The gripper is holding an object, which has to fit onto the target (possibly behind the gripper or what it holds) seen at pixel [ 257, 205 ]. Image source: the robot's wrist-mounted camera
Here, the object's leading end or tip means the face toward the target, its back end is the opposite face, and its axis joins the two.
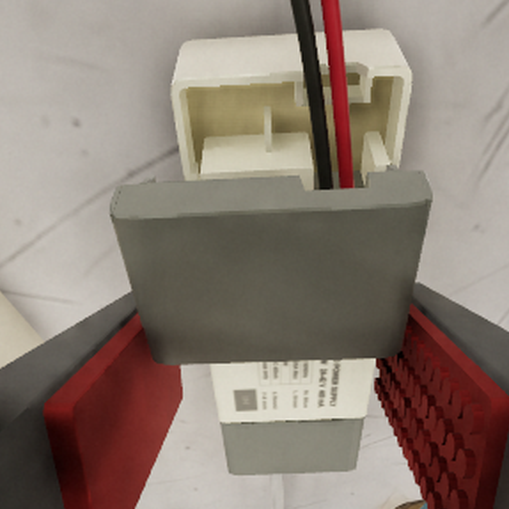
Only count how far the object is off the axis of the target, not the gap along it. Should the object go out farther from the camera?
Yes
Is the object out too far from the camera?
No
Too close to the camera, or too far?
Too close.
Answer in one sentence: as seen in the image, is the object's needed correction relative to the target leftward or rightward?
Its needed correction is leftward.
